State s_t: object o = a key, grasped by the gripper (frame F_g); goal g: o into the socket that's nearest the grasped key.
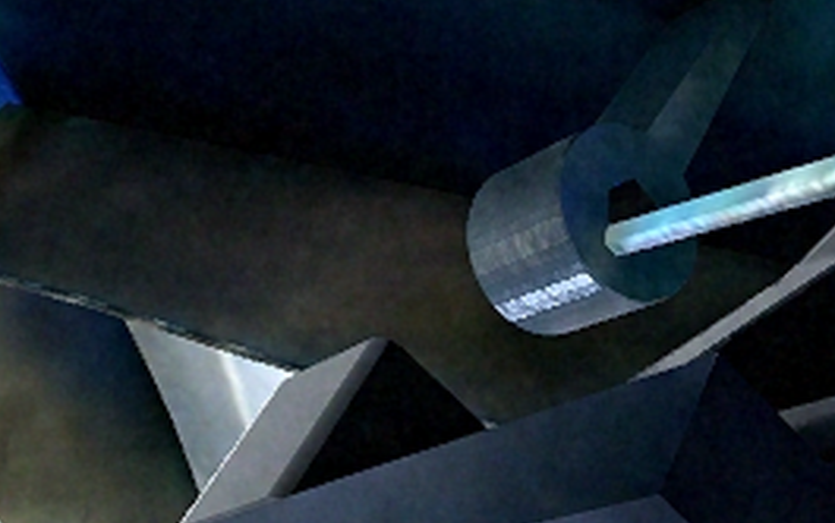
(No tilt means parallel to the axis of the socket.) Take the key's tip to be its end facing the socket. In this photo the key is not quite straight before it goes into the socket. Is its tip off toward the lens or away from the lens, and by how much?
Away from the lens, 7°

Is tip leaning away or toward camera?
away

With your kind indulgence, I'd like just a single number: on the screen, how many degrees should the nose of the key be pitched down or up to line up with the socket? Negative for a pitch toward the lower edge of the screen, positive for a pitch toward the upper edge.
-3°

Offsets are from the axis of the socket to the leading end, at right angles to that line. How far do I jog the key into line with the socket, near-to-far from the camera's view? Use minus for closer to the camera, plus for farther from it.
+6.6 mm

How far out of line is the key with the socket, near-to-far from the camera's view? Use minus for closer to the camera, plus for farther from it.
-6.6 mm
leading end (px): [618, 239]
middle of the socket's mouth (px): [631, 211]
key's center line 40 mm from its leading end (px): [798, 186]
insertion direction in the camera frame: [-0.60, 0.26, 0.75]
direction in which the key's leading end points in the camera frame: [-0.53, 0.17, 0.83]
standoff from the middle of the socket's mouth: 1.3 mm
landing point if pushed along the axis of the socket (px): [613, 241]
